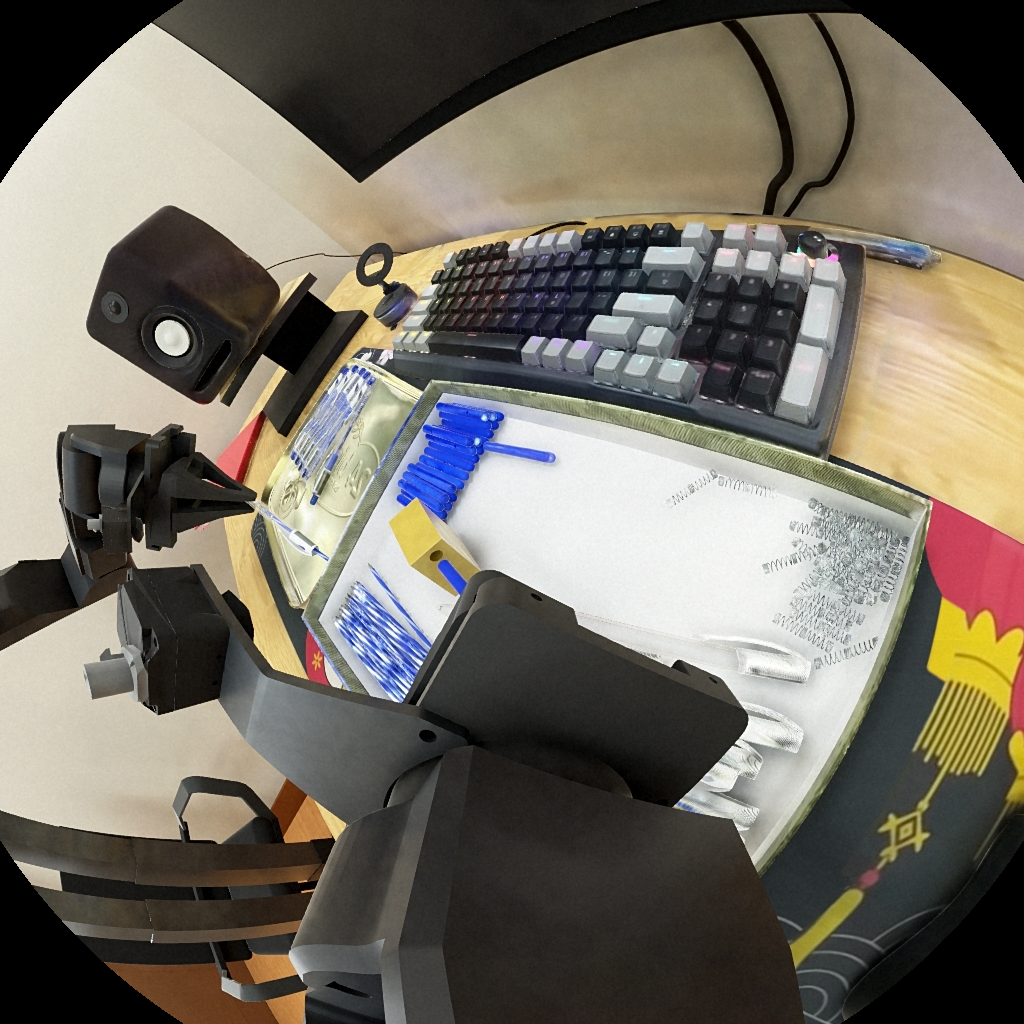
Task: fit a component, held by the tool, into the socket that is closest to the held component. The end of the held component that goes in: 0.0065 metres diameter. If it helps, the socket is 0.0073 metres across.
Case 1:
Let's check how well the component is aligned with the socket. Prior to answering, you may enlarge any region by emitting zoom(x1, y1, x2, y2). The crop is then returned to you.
zoom(380, 540, 480, 640)
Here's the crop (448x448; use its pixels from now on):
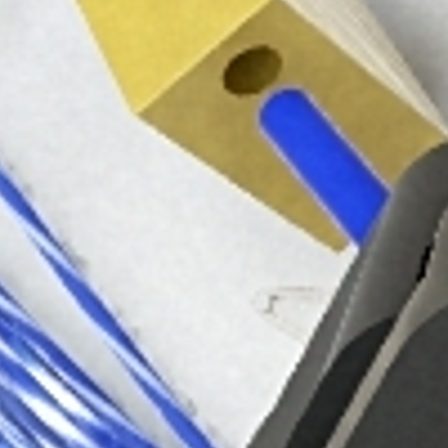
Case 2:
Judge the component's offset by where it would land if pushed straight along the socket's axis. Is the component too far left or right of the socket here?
right
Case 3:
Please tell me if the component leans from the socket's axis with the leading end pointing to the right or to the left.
left
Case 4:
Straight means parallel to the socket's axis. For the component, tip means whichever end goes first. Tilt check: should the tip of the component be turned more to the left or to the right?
right
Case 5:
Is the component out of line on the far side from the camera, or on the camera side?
On the far side from the camera, 1.4 mm.
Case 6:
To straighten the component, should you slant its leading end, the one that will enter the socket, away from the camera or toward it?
toward
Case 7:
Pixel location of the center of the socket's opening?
(252, 71)
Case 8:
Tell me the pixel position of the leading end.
(283, 111)
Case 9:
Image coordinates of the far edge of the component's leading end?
(294, 128)
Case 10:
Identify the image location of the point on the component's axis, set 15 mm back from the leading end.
(347, 187)
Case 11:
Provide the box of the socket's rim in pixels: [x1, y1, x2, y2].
[222, 46, 282, 96]
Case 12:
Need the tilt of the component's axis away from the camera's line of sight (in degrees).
44.9°
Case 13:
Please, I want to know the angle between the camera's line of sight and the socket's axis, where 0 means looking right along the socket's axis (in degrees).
47.6°
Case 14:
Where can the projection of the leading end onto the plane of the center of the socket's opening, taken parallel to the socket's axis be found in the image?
(262, 75)
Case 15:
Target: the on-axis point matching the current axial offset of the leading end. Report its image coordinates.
(273, 107)
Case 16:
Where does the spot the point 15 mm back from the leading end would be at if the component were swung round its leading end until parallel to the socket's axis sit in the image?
(337, 202)
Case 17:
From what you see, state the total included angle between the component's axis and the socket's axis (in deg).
8.0°
